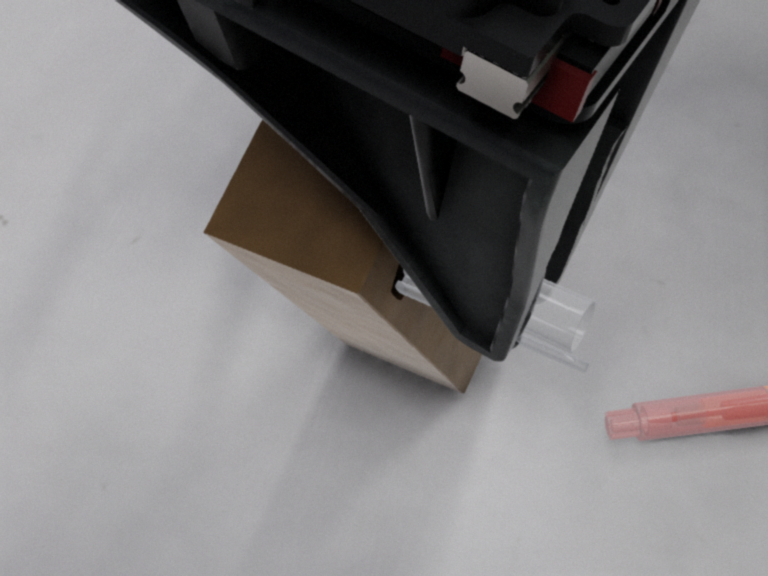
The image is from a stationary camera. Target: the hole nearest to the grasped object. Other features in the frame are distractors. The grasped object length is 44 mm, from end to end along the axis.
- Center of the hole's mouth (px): (413, 259)
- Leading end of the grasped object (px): (413, 259)
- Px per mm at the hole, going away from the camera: 1.8
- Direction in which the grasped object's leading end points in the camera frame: [-0.85, -0.40, 0.36]
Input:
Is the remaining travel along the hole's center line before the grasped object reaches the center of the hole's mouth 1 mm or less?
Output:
Yes
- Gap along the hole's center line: 1 mm
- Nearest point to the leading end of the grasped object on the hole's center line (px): (416, 261)
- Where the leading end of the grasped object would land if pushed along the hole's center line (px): (409, 258)
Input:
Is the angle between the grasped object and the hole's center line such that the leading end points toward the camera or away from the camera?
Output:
Toward
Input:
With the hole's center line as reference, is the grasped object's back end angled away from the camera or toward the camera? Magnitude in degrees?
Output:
3.3° away
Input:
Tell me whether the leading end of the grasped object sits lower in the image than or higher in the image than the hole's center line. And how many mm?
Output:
0 mm
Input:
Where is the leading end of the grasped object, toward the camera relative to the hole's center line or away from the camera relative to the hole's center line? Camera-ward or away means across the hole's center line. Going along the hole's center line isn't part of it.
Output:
Toward
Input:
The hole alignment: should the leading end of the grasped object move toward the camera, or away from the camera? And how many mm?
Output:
2 mm away
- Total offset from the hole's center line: 2 mm
